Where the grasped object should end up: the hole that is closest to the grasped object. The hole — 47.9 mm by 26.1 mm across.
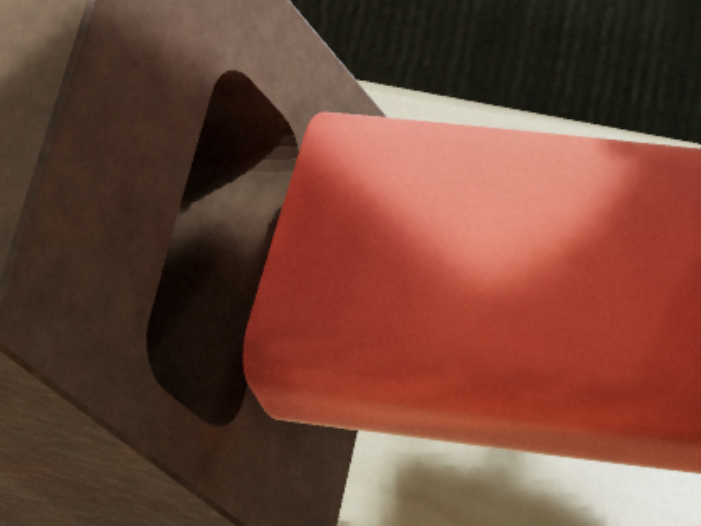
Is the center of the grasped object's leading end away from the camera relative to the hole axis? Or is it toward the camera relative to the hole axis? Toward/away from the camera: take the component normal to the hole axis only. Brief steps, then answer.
Leading end at (294, 263), hole at (227, 246)
Gap along the axis ≈ 8.1 mm
Pushed straight in, it lands at (244, 263)
Its miss has a component of 16.8 px away from the camera
Scale that way ≈ 3.8 px/mm
Offset = 16.8 / 3.8 = 4.4 mm
Final answer: Away

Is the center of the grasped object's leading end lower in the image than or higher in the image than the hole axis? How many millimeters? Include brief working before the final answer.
Leading end at (294, 263), hole at (227, 246)
Gap along the axis ≈ 8.1 mm
Pushed straight in, it lands at (244, 263)
Its miss has a component of 16.4 px down in the image
Scale that way ≈ 7.2 px/mm
Offset = 16.4 / 7.2 = 2.3 mm
Final answer: 2.3 mm lower

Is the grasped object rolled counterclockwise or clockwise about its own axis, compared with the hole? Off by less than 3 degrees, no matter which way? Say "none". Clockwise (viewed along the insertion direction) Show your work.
Across its leading end, its midline runs from (255, 400) to (332, 134)
Matched to the hole, that would run from (258, 405) to (329, 129)
So it's rolled about 4° clockwise
Final answer: Clockwise

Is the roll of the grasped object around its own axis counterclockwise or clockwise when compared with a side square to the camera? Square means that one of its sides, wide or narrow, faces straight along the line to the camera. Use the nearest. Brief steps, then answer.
Across its leading end, its midline runs from (255, 400) to (332, 134)
Square to the camera, that would run from (278, 416) to (311, 110)
So it's rolled about 28° clockwise
Final answer: Clockwise

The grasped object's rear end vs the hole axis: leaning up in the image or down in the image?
Down

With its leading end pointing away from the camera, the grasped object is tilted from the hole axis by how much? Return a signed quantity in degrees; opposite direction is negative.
-10

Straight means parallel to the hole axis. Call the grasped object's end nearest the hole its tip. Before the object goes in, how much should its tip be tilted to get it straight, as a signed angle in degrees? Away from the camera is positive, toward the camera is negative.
+10°

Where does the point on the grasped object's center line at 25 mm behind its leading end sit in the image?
(474, 283)

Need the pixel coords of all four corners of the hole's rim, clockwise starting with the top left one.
(223, 49), (307, 142), (232, 444), (135, 367)

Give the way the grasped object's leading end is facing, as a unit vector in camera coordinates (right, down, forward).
[-0.89, -0.09, 0.45]

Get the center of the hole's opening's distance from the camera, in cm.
26.8 cm

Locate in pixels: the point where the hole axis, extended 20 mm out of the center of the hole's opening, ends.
(356, 246)

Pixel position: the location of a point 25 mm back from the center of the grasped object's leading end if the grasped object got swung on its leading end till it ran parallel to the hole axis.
(463, 263)
